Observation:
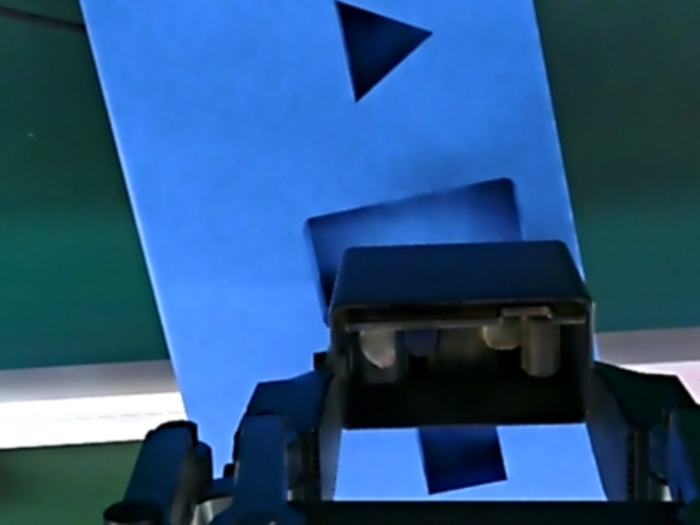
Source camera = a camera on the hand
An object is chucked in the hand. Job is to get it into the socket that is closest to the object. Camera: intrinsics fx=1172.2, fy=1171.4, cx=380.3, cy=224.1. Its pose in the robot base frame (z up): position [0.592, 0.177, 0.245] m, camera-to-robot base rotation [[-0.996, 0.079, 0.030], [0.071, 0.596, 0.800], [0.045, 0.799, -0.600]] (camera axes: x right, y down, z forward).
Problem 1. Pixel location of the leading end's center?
(455, 298)

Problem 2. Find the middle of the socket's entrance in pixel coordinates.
(418, 254)

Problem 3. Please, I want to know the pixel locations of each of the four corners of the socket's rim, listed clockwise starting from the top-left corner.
(299, 219), (514, 175), (536, 288), (325, 331)

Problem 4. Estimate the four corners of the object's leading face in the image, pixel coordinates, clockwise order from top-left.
(340, 245), (568, 237), (568, 351), (346, 357)

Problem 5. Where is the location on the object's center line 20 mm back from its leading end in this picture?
(458, 329)

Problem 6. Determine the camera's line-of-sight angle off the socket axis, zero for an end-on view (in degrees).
12

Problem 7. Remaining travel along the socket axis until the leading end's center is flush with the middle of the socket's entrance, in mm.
Unclear when looking along the axis: roughly 7 to 35 mm. A look from the side would help.

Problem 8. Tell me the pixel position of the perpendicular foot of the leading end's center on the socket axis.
(420, 272)

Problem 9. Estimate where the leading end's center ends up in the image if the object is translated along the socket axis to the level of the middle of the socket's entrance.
(452, 279)

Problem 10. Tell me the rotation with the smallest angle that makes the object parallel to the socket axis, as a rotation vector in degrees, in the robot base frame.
[4, -1, -1]

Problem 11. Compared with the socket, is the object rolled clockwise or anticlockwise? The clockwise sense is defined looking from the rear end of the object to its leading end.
clockwise

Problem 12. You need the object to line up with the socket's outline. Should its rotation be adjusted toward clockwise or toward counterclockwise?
It should be adjusted toward counterclockwise.

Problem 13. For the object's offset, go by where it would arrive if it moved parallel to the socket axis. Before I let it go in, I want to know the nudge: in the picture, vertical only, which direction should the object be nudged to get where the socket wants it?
Up

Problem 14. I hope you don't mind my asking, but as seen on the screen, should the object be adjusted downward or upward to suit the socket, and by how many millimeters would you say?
Upward, 6.0 mm

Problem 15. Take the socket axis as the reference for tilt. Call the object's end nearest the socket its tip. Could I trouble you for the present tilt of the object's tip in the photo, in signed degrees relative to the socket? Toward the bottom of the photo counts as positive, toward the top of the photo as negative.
-4°

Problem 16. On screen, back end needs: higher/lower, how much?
Higher, 4°

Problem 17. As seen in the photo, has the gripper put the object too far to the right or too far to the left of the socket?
It has put it too far to the right.

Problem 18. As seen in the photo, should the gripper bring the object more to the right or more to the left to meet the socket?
It should bring it more to the left.

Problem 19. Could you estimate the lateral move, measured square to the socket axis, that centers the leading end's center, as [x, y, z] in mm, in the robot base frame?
[7.4, -4.9, -4.5]

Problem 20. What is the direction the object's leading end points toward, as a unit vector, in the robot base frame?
[-0.02, 0.63, -0.78]

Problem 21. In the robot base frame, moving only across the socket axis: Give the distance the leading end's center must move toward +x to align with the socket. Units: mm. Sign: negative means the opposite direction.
7.4
